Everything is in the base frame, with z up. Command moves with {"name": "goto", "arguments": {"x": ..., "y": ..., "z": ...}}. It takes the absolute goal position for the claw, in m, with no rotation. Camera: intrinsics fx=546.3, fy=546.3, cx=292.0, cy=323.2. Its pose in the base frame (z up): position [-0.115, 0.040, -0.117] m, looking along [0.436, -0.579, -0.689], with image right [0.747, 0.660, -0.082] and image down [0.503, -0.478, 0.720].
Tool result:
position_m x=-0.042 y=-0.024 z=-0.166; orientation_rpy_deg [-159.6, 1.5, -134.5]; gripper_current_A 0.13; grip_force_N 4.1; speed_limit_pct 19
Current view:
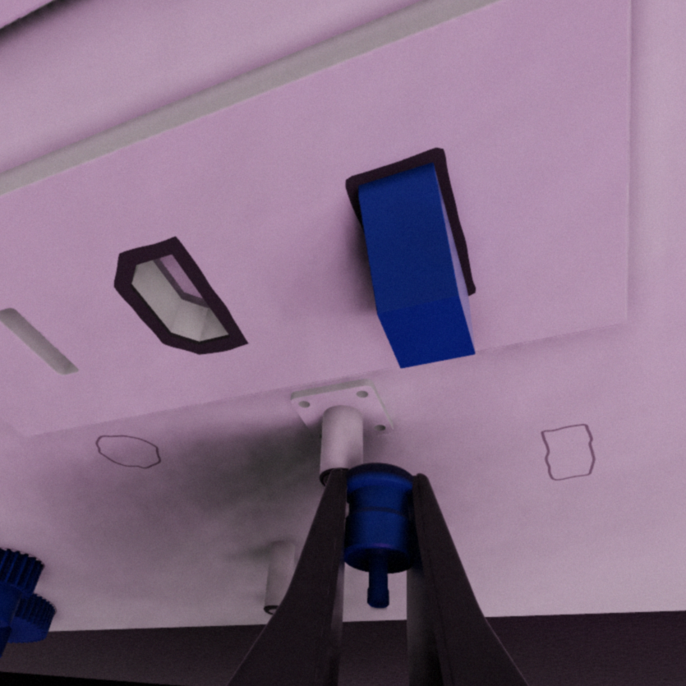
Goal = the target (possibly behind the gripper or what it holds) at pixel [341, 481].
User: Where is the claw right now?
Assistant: x=-0.042 y=-0.024 z=-0.166
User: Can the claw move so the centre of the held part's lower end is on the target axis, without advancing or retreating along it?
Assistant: {"name": "goto", "arguments": {"x": -0.045, "y": -0.030, "z": -0.166}}
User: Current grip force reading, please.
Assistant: 4.1 N
